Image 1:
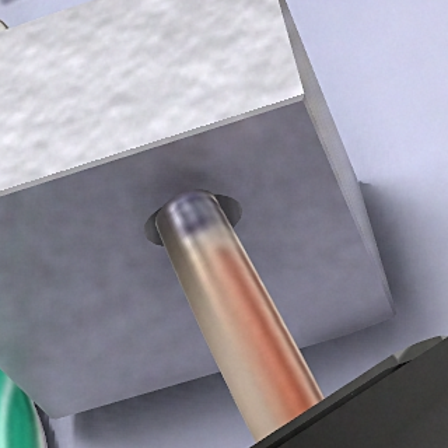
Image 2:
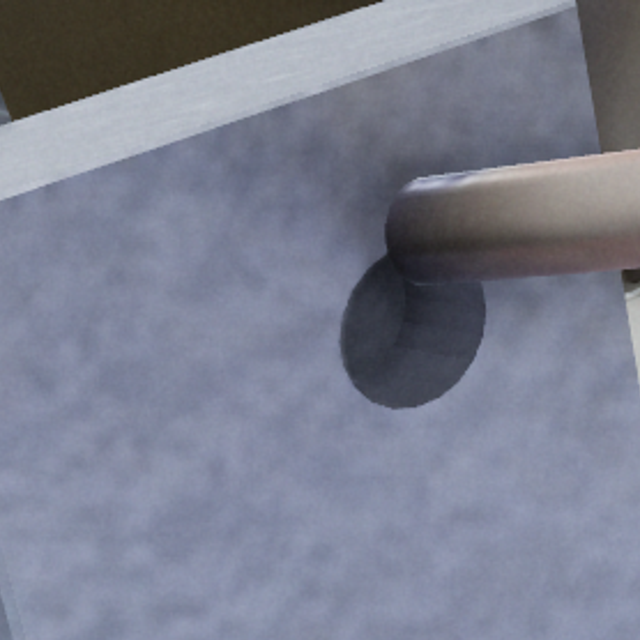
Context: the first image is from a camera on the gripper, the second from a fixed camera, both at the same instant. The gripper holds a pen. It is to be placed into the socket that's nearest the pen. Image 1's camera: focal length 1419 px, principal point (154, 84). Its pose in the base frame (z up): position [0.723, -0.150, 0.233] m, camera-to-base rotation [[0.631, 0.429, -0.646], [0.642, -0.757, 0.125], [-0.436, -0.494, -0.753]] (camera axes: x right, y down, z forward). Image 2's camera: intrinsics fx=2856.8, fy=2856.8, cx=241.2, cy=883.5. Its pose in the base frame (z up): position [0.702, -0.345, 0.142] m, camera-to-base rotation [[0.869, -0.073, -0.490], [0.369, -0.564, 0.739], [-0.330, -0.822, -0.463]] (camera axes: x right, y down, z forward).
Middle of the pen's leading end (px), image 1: (185, 211)
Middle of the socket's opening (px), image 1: (192, 221)
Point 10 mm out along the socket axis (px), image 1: (205, 280)
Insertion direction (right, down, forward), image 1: [-0.15, -0.78, 0.60]
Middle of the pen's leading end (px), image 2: (423, 232)
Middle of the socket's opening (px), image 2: (413, 326)
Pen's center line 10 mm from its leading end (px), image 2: (513, 222)
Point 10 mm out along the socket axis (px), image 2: (482, 338)
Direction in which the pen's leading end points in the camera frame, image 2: [-0.67, -0.09, 0.74]
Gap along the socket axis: 3.1 mm
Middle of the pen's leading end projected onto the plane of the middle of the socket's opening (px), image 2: (402, 229)
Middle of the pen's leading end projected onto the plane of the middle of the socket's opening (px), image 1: (181, 193)
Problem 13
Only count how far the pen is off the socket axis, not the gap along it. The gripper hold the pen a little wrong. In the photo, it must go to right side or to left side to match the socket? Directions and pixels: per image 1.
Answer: Right side
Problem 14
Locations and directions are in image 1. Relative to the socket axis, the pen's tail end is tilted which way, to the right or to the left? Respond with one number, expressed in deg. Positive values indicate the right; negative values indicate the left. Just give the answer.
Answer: 12
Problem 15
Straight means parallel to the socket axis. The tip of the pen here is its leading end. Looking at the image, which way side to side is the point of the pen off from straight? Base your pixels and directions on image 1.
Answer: Left
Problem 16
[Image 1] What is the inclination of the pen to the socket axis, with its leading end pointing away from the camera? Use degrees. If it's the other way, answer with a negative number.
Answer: 7
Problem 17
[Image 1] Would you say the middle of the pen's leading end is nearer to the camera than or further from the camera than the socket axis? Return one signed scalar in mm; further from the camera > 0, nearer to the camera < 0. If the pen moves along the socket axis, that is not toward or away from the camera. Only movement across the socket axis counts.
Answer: -8.1
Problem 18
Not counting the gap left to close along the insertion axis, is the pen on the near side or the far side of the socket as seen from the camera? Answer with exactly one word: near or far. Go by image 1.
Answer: near
